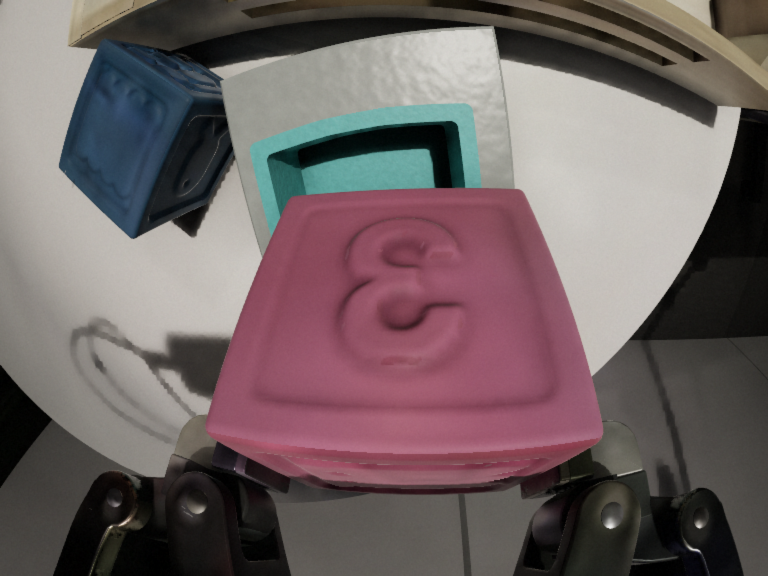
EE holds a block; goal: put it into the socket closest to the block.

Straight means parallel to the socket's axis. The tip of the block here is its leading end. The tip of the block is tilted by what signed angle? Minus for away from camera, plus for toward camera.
+23.2°

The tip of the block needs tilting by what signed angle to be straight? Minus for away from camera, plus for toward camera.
-23.2°

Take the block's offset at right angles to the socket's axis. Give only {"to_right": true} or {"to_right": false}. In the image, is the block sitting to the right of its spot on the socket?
{"to_right": true}

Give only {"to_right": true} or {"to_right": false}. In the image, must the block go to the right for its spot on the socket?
{"to_right": false}

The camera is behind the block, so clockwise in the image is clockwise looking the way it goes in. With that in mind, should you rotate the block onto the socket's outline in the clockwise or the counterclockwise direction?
Rotate it in the counterclockwise direction.

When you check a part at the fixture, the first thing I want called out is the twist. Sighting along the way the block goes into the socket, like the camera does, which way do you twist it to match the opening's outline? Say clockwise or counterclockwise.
counterclockwise

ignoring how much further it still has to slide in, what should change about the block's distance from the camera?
make it closer

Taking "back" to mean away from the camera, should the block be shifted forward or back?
forward

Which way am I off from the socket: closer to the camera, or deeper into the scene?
Deeper into the scene.
